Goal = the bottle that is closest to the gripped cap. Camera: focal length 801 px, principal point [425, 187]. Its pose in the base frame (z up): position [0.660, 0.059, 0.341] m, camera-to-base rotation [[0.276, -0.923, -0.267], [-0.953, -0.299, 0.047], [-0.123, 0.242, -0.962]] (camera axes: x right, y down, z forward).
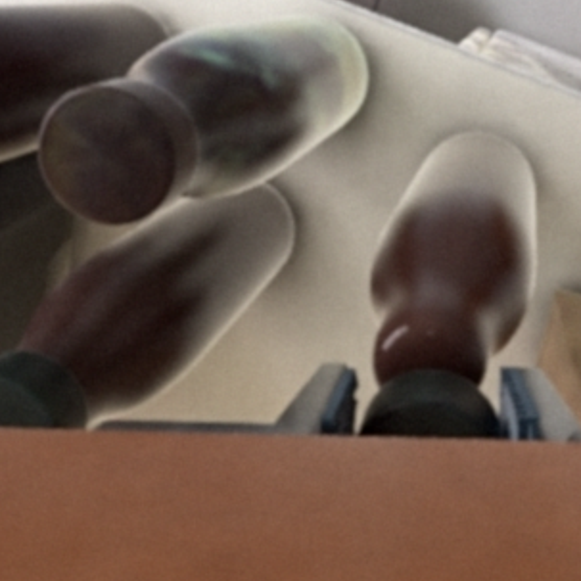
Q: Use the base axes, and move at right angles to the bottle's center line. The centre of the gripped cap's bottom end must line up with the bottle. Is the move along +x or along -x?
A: +x

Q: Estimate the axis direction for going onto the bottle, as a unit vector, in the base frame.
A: [0.00, 0.00, -1.00]

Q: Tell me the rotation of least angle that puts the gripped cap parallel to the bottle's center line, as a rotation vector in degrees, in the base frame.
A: [-1, -1, 0]

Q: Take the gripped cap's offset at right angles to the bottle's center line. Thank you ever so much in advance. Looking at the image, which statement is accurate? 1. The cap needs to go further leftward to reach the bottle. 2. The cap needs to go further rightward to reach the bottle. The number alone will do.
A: 1

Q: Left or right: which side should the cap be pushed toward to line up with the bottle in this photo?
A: left

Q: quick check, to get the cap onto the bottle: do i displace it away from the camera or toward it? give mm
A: toward the camera, 11.8 mm

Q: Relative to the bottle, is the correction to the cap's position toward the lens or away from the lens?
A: Toward the lens

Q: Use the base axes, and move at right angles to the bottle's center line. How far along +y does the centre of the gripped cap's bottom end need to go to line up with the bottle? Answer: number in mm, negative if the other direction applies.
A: +5.3

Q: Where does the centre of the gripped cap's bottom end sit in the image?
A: [432, 433]

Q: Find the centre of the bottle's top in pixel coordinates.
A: [425, 375]

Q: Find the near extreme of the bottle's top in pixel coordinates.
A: [435, 332]

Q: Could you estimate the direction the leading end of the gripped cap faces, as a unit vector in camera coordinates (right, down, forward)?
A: [0.11, -0.23, 0.97]

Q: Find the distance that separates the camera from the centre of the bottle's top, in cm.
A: 18.4 cm

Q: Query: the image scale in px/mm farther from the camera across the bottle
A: 4.0

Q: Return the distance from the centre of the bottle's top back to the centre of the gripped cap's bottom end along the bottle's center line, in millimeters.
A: 3.2 mm

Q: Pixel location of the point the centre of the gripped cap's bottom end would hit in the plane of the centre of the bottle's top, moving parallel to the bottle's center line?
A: [433, 425]

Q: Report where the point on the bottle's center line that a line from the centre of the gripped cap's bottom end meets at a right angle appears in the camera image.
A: [423, 382]

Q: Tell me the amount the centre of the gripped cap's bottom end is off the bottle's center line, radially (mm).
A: 12.7 mm
